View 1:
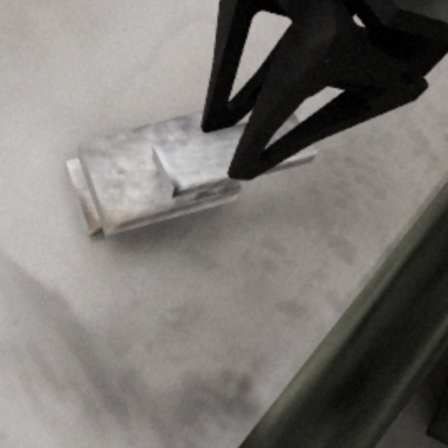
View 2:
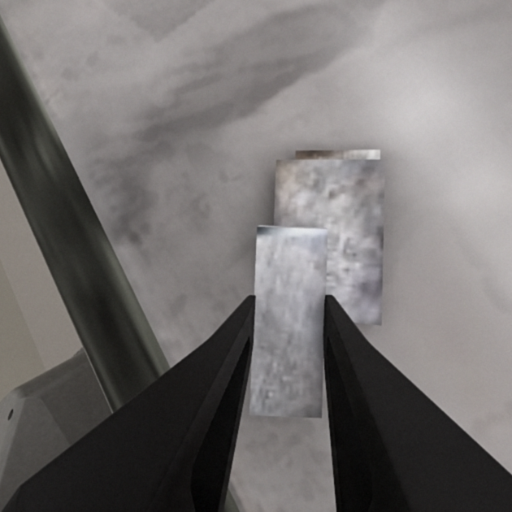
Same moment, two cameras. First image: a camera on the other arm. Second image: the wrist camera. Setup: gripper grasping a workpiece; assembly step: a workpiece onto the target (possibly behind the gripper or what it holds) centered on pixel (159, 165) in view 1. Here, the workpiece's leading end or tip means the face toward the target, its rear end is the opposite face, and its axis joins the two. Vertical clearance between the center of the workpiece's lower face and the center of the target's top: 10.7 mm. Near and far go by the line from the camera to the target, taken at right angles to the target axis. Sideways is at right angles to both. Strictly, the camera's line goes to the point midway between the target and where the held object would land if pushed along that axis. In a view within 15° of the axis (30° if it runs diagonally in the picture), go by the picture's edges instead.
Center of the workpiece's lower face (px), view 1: [231, 160]
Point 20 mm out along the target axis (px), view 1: [166, 141]
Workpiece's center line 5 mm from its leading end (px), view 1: [233, 152]
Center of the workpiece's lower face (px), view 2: [289, 313]
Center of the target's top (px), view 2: [326, 238]
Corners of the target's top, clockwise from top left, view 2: [275, 159], [386, 158], [382, 326], [269, 314]
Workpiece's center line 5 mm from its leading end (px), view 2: [289, 318]
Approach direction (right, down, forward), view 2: [0.19, 0.04, 0.98]
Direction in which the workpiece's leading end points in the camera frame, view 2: [0.01, 0.03, 1.00]
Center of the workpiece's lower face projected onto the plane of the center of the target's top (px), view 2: [294, 304]
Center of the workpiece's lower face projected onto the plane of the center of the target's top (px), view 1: [225, 172]
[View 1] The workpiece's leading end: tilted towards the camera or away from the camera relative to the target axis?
Towards
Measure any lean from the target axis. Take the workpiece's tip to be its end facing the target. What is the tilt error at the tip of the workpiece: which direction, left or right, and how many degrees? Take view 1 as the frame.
Right, 6°
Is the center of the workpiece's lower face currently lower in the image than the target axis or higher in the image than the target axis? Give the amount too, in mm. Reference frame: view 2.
Lower, 30.9 mm
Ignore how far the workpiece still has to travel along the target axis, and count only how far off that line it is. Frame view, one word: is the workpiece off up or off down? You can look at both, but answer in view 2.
down
